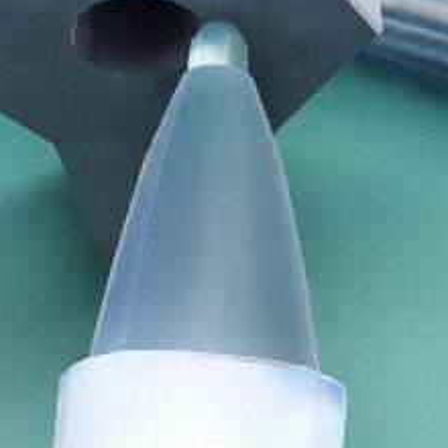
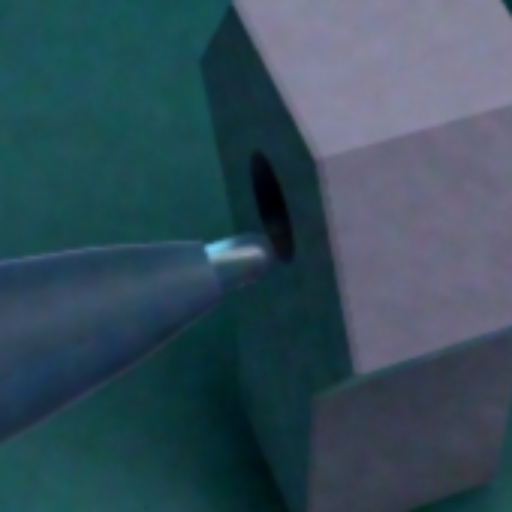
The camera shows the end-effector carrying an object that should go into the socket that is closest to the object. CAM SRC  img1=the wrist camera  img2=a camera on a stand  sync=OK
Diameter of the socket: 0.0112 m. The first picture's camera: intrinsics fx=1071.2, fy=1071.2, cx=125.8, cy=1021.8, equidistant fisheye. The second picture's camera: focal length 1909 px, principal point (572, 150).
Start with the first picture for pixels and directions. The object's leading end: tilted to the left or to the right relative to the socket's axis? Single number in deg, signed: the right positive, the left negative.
0
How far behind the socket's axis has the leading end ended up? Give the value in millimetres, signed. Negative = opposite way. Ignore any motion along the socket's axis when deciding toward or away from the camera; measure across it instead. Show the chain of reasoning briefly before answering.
The first picture: leading end at (218, 28), socket at (138, 36)
The second picture: leading end at (272, 247), socket at (271, 207)
Let g be the gap along the axis, d the offset away from the first picture's camera, and s the offset to the right in the first picture
s ≈ 6.5 mm
In the first picture it looks -1.1 mm out along the axis: 0.74 g + 0.68 d - 0.03 s = -1.1
In the second picture it looks 0.9 mm out along the axis: 0.97 g + 0.19 d - 0.12 s = 0.9
Solving: g = 2.5 mm, d = -4.1 mm
Final answer: -4.1
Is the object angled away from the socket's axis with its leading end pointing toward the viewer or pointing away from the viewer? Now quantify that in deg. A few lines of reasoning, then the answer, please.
If it were straight, the object would be seen about 47° from end-on
It's seen about 57° from end-on
Its rear end leans 57 - 47 = 10° away from the viewer, so its leading end points toward the viewer
Final answer: Toward, 10°
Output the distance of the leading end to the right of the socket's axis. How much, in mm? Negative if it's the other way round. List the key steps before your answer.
Leading end at (218, 28), socket at (138, 36)
Gap along the axis ≈ 2.6 mm
Pushed straight in, it lands at (218, 8)
Its miss has a component of 79.6 px to the right
Scale that way ≈ 12.34 px/mm
Offset = 79.6 / 12.34 = 6.5 mm
Final answer: 6.5
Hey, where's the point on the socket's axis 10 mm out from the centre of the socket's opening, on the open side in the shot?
(135, 119)
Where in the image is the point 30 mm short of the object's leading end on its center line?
(216, 349)
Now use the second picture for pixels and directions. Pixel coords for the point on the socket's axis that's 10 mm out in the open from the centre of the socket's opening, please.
(165, 238)
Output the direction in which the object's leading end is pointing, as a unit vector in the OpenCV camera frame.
[0.90, -0.36, 0.24]
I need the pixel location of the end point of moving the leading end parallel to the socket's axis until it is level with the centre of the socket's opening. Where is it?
(299, 239)
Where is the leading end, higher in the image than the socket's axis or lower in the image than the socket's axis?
Lower
